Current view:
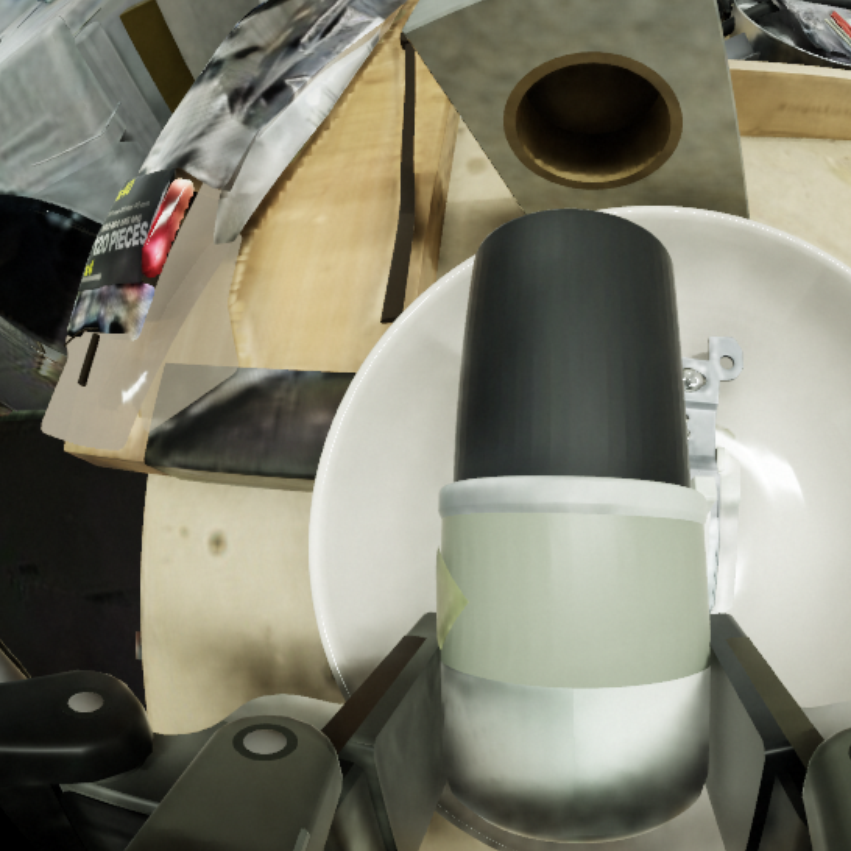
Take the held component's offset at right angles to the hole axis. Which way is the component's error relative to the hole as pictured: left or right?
Left
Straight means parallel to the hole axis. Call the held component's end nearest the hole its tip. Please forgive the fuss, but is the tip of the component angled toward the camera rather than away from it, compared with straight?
Yes
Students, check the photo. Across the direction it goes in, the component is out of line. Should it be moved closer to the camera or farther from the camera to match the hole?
Farther
